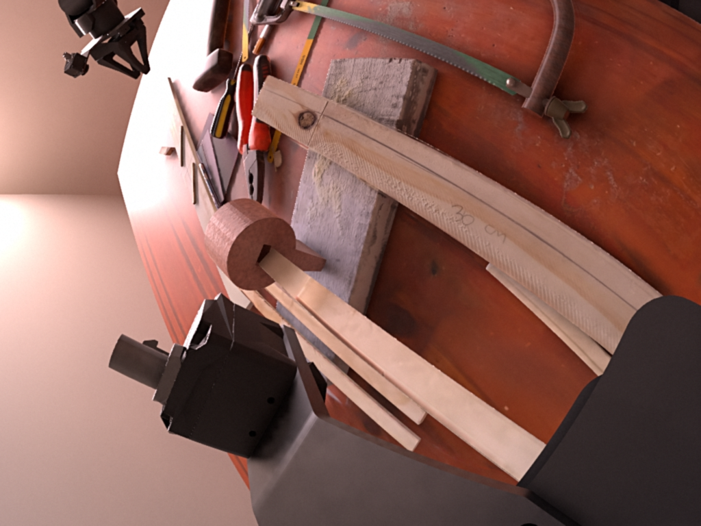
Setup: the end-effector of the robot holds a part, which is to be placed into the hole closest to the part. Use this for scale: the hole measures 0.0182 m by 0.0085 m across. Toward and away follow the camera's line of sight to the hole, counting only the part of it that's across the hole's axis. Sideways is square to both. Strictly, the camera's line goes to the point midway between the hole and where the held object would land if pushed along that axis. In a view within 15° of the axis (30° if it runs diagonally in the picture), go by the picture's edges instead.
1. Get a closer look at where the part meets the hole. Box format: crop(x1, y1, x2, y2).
crop(210, 200, 310, 300)
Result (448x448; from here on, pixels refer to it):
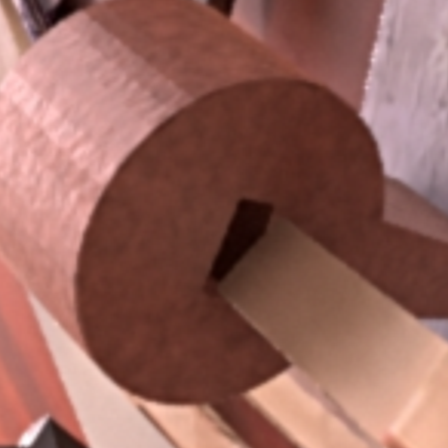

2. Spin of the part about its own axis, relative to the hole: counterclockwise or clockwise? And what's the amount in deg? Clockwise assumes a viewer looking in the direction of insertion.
clockwise, 27.8 deg

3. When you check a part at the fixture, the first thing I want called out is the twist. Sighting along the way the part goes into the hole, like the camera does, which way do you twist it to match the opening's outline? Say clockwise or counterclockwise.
counterclockwise

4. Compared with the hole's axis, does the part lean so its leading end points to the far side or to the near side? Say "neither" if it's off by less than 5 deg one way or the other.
far side

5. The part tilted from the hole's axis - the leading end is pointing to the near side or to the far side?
far side

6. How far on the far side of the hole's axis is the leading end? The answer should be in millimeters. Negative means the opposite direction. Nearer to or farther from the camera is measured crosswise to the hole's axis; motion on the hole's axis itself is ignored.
+4.3
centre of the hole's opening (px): [239, 250]
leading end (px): [257, 261]
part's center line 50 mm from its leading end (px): [403, 384]
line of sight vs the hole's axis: 43.2 deg
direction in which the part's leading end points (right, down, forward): [-0.60, -0.36, 0.72]

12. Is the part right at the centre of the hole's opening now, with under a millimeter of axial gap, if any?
yes
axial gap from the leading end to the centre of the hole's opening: 0.6 mm
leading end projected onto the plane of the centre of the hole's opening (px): [255, 259]
